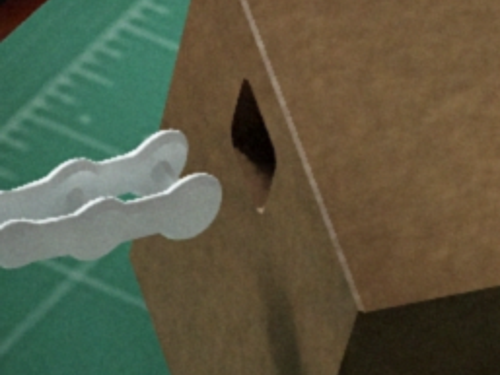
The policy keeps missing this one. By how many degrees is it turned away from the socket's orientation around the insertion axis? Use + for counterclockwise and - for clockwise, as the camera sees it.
11°

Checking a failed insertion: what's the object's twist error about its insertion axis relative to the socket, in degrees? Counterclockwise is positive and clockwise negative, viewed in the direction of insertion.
11°

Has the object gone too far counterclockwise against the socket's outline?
Yes

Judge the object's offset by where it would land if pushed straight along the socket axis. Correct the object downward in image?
No

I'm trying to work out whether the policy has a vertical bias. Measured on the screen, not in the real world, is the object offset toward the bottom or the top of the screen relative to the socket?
Bottom

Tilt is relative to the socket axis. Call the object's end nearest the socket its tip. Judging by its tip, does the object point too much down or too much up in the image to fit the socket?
up

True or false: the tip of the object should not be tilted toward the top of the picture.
True

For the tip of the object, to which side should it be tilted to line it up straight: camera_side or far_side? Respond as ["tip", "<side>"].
["tip", "camera_side"]

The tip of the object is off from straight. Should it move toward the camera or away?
toward

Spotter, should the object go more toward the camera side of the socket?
Yes

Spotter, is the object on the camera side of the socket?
No

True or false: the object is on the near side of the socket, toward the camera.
False
